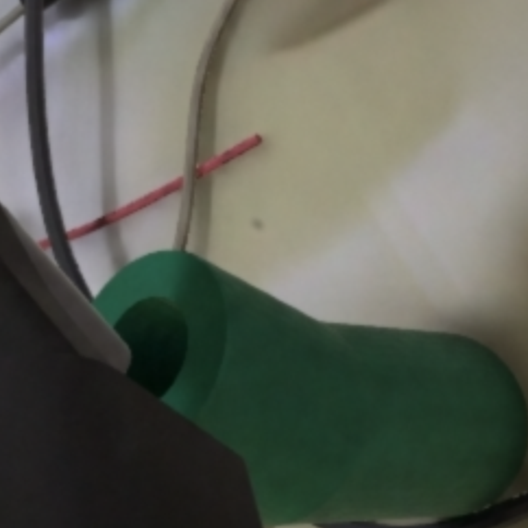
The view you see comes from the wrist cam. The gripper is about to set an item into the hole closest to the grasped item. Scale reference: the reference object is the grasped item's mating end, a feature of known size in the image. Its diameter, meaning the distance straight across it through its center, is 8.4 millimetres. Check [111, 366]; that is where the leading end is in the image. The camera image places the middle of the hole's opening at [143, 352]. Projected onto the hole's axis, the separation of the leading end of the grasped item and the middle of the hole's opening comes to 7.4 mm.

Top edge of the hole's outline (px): [167, 297]
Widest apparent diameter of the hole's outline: 118 px
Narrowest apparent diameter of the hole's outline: 79 px
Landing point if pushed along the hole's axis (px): [155, 387]

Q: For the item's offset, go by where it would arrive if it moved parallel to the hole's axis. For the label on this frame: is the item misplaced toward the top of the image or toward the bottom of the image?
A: Bottom

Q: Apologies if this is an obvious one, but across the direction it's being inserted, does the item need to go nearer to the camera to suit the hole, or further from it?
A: further

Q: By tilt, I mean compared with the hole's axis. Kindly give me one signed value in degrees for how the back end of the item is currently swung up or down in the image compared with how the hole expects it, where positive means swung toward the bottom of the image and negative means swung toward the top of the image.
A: -13°

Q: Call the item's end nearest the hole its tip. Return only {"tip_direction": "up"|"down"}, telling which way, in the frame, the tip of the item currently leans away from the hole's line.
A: {"tip_direction": "down"}
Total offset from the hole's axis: 5.3 mm
